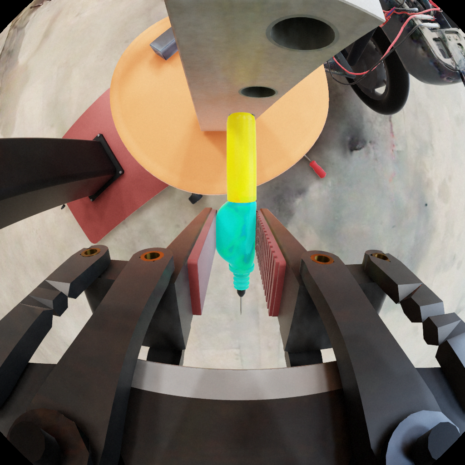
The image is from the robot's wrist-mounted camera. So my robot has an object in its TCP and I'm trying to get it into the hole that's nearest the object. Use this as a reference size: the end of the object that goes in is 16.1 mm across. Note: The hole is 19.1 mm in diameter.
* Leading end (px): [241, 113]
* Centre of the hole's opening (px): [258, 92]
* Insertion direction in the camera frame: [0.01, -0.95, -0.32]

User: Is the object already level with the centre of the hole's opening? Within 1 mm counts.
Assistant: No
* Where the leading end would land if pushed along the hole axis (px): [241, 91]

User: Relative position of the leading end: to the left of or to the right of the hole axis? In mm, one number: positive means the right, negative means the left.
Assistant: -9.3

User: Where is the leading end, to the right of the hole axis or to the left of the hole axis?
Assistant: Left

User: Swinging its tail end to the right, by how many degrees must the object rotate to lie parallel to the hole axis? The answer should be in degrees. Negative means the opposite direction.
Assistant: -1
